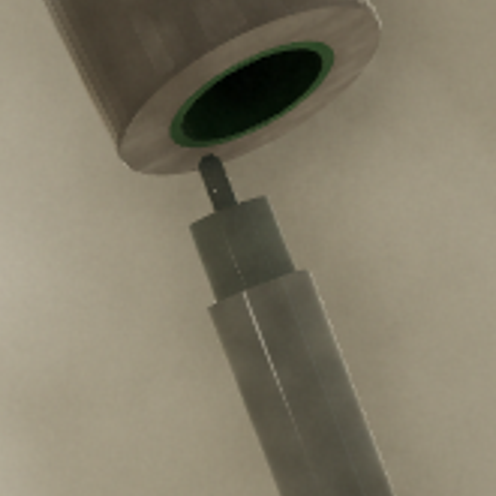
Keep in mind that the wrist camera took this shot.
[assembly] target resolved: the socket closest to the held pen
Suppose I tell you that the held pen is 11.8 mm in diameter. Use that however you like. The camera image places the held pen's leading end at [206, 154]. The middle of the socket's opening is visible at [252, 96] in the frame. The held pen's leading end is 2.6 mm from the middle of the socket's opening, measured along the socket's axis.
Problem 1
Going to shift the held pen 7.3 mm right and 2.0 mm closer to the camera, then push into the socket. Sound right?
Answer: Not yet. Tilt the held pen's tail end 7° right and 11° closer to the camera, pivoting on its leading end. Then make that move, and slide it straight in.
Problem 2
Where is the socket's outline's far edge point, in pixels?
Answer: [263, 122]
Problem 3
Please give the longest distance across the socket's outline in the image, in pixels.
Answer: 157
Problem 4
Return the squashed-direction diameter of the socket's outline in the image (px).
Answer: 59
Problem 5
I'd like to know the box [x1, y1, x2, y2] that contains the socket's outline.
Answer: [181, 48, 322, 140]
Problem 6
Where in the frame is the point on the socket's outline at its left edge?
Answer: [182, 133]
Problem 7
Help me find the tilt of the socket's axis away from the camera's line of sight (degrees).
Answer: 68
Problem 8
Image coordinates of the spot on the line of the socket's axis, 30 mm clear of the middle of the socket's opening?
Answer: [384, 343]
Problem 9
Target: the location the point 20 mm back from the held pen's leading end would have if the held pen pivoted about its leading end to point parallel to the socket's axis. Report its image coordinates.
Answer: [289, 316]
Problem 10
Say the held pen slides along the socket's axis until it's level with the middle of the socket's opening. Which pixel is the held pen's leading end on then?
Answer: [195, 134]
